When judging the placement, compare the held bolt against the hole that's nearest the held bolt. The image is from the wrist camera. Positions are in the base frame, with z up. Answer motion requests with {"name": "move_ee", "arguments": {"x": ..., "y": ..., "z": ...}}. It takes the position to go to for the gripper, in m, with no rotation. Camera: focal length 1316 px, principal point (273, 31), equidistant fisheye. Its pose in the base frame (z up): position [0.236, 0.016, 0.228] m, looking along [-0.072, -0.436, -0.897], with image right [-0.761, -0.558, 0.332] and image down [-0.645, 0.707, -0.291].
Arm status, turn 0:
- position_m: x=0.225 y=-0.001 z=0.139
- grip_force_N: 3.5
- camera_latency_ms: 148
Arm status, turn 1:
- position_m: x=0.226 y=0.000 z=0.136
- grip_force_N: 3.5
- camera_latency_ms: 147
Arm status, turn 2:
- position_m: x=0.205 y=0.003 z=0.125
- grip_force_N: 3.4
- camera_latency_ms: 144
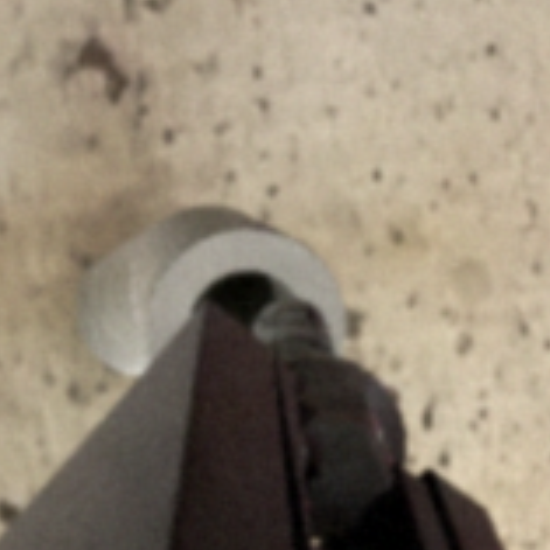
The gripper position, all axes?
x=0.205 y=0.003 z=0.125
